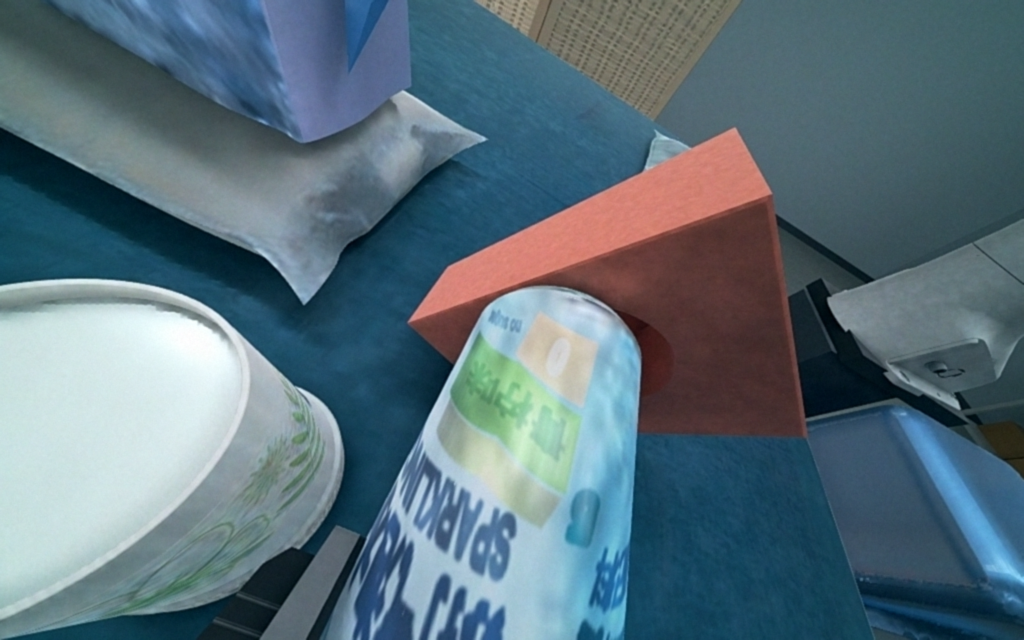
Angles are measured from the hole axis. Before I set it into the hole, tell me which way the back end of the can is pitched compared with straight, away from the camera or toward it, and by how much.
Away from the camera by 2°

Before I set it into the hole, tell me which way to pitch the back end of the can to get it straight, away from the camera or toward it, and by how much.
Toward the camera by 2°

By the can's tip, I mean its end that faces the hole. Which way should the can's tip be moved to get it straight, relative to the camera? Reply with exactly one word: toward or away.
away

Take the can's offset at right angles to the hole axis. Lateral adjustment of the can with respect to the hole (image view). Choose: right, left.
Right

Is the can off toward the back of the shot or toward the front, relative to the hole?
Toward the front

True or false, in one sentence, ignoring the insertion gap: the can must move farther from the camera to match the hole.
True, it must move farther from the camera.

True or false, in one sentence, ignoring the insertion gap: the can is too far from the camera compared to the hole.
False, it is not too far from the camera.
